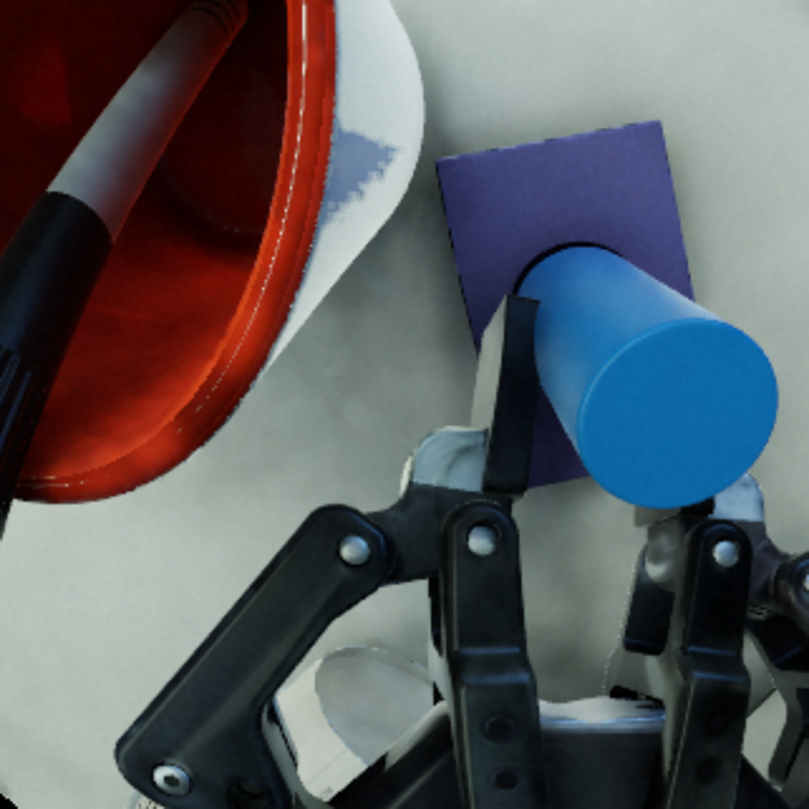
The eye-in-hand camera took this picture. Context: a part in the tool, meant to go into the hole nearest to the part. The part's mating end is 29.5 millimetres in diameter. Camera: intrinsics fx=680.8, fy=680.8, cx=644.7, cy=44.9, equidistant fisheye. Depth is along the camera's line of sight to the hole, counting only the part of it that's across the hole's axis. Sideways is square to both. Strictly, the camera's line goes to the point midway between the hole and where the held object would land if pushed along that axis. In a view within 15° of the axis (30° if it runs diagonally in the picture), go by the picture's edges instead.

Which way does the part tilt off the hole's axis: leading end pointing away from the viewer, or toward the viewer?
toward
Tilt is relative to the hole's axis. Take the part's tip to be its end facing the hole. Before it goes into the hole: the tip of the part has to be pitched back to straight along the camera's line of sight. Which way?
Away from the lens
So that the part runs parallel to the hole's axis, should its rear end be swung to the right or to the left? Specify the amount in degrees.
left, 5°
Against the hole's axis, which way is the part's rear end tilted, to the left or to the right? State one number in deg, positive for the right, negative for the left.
5
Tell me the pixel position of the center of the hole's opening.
(579,308)
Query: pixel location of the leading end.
(581,312)
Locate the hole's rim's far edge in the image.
(607,364)
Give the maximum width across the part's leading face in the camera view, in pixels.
135 px
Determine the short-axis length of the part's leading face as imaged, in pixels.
127 px
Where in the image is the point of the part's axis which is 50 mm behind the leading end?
(660,398)
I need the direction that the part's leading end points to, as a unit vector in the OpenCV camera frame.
[-0.31, 0.11, 0.94]
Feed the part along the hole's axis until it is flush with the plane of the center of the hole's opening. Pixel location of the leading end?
(578,307)
